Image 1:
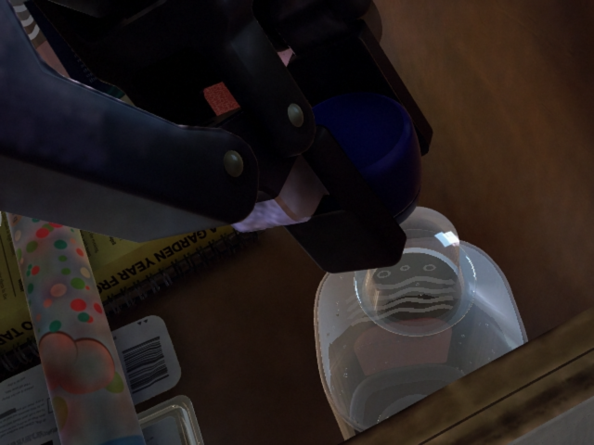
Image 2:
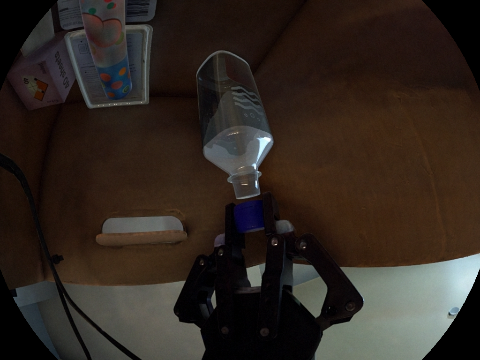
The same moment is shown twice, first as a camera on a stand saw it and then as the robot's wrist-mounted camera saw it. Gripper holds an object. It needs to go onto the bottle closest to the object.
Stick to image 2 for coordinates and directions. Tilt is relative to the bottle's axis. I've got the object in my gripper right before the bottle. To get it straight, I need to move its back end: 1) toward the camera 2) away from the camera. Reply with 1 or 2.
2
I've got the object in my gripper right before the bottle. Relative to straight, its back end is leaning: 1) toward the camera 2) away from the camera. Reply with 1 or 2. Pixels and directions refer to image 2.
1
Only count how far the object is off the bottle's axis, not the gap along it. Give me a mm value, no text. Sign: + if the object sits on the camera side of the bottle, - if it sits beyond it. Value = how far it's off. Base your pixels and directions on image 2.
14.0
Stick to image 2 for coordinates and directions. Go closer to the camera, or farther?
Farther.
